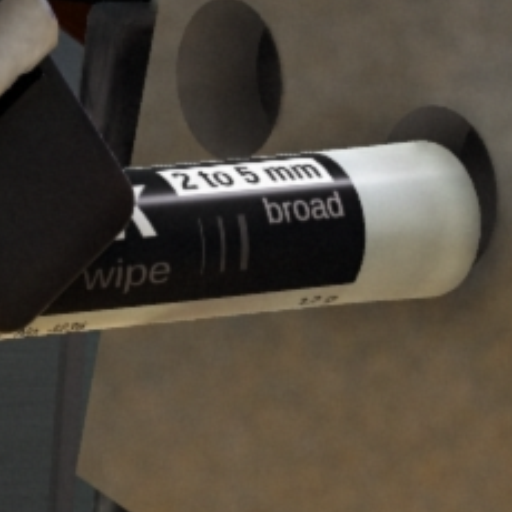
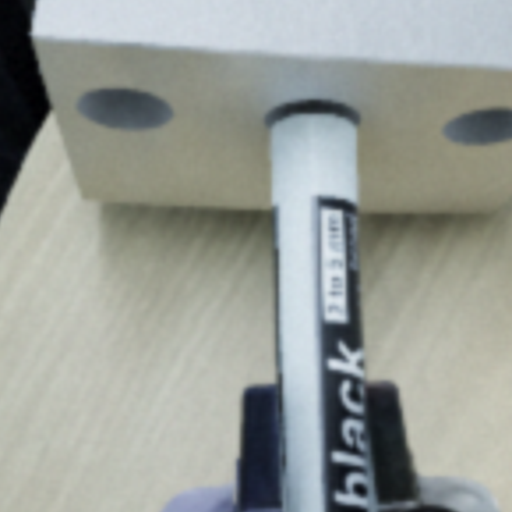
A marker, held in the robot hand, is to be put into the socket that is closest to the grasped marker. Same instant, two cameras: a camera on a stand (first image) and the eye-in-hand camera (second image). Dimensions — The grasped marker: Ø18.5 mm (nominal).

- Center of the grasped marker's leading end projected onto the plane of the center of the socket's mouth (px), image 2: [313, 126]
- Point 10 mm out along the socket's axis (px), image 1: [373, 199]
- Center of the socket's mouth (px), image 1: [436, 192]
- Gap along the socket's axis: 1 mm
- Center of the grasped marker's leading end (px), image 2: [313, 130]
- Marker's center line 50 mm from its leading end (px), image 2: [320, 365]

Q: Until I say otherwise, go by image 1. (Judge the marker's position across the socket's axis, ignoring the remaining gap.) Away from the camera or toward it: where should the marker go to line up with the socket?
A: Toward it

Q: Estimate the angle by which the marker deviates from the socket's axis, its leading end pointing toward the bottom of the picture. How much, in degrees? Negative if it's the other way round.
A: +1

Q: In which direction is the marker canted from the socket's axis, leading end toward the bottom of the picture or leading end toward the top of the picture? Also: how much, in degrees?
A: Down, 1 degree
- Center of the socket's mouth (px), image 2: [312, 120]
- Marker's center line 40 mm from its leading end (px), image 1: [162, 243]

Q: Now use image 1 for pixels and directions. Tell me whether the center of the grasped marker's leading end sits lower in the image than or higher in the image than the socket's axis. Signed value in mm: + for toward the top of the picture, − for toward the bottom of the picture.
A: -3

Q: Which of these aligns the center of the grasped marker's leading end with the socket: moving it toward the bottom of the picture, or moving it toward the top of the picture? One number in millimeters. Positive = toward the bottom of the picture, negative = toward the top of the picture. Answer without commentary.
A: -3
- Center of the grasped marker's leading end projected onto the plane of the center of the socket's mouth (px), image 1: [435, 218]
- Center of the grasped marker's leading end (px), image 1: [429, 218]
